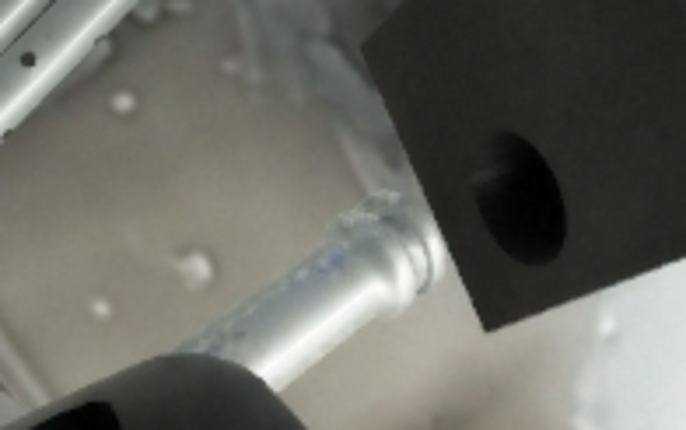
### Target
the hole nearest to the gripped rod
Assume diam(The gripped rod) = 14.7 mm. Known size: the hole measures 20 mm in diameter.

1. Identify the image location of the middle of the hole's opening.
(516,198)

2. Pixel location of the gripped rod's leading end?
(406,236)

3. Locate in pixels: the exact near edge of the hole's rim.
(557,183)

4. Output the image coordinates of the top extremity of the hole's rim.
(490,132)

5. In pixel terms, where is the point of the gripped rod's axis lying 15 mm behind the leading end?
(327,294)

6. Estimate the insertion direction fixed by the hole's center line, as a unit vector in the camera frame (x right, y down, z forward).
[0.85, -0.23, 0.48]

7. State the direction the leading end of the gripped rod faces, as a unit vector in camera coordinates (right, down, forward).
[0.70, -0.39, 0.60]

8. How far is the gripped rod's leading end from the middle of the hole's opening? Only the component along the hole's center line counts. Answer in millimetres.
18.8 mm

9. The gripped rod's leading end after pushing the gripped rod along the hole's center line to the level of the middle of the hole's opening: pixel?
(515,195)

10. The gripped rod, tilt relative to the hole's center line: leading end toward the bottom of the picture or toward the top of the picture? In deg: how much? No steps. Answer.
13 degrees up
